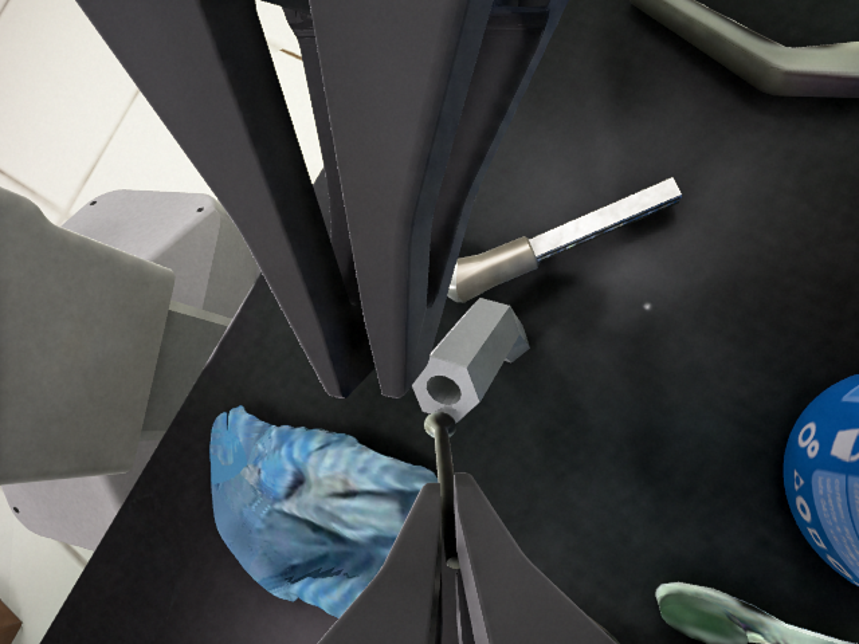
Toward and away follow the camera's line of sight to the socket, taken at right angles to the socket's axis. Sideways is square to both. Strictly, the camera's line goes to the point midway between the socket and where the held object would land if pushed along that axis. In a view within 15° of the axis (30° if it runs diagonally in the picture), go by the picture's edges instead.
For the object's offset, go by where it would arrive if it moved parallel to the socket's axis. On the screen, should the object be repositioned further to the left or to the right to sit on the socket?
It should be repositioned further to the left.
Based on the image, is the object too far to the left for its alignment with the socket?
No
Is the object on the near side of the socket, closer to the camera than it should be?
No
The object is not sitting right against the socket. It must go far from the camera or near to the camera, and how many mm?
Near to the camera, by 7.0 mm.
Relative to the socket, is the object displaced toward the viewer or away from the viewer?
Away from the viewer
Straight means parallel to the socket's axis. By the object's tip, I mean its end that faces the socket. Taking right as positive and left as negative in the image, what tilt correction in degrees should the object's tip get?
17°
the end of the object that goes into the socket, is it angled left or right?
left
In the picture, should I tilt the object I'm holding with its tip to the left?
No
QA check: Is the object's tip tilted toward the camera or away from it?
The tip is tilted 14° away from the camera.
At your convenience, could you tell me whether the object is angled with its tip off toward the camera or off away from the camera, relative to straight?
Away
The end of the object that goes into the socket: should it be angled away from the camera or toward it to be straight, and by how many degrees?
Toward the camera, 14°
